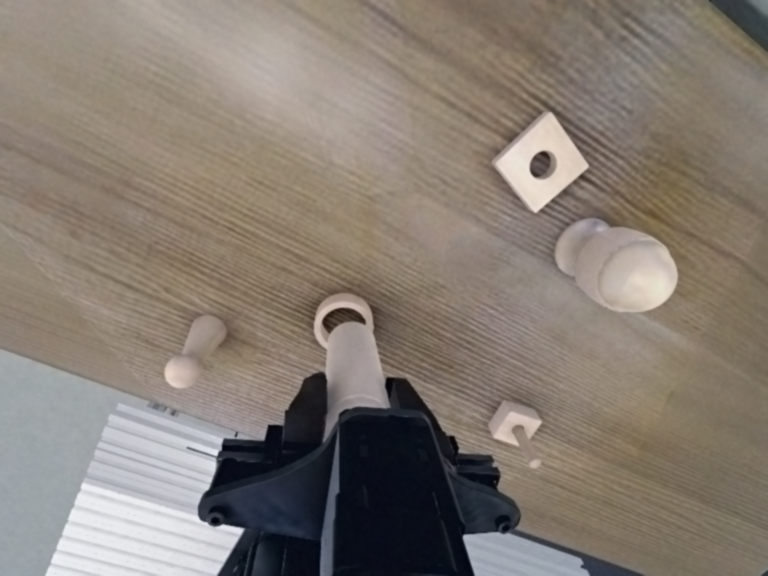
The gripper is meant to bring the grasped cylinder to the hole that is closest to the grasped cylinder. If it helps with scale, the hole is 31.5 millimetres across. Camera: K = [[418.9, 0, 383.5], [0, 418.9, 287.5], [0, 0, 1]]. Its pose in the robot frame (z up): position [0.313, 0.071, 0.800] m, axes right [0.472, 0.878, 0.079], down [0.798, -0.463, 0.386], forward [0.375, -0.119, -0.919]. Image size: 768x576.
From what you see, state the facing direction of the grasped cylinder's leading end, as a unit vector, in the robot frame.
[0.10, -0.09, -0.99]
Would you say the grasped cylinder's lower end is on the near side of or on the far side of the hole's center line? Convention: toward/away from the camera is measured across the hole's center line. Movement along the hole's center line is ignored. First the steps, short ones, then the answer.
Leading end at [351, 343], hole at [343, 328]
Gap along the axis ≈ 30.1 mm
Pushed straight in, it lands at [351, 321]
Its miss has a component of 7.5 px to the near side
Scale that way ≈ 1.3 px/mm
Offset = 7.5 / 1.3 = 5.8 mm
So: near side
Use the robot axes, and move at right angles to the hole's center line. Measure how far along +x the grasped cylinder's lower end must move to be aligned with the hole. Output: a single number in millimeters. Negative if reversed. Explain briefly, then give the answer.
Move right ≈ -4.9 mm, along [0.50, 0.86, 0.00]
Move to the far side ≈ 5.7 mm, along [0.86, -0.50, 0.00]
x: -4.9 × 0.5 + 5.7 × 0.86 = 2.5 mm
So: 2.5
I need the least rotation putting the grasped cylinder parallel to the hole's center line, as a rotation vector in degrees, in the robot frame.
[5, 6, 0]
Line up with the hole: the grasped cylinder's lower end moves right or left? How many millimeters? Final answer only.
left, 4.9 mm
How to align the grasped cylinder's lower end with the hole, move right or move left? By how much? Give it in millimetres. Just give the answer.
left, 4.9 mm
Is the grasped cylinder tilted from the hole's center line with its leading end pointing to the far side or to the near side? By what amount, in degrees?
far side, 8°
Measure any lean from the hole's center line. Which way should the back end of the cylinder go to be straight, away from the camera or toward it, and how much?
Away from the camera, 8 degrees.
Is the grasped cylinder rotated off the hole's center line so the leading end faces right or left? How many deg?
left, 1°
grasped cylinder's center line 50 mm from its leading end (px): [354, 382]
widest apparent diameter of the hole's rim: 47 px
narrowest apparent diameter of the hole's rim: 41 px
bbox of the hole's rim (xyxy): [320, 308, 366, 348]
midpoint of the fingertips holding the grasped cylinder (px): [356, 399]
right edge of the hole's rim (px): [367, 328]
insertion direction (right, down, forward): [-0.08, -0.39, 0.92]
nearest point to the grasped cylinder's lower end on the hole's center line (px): [343, 351]
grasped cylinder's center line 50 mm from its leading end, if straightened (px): [352, 394]
